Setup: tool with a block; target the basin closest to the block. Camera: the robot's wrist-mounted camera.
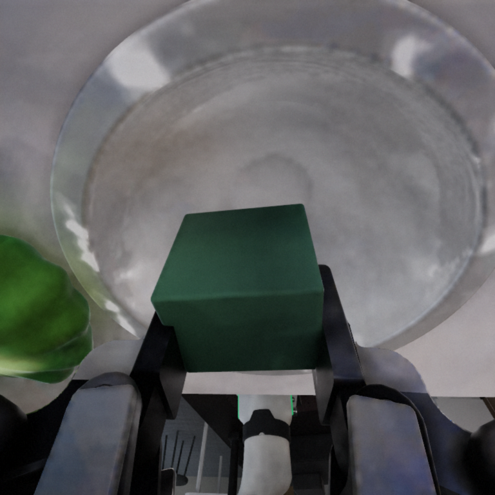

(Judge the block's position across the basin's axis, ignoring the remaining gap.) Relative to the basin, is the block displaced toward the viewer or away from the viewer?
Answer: Toward the viewer
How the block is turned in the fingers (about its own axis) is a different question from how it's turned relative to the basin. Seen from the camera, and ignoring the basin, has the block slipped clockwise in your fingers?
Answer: No
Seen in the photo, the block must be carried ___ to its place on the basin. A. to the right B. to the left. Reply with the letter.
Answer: A
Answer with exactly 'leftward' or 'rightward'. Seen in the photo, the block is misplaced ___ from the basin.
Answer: leftward
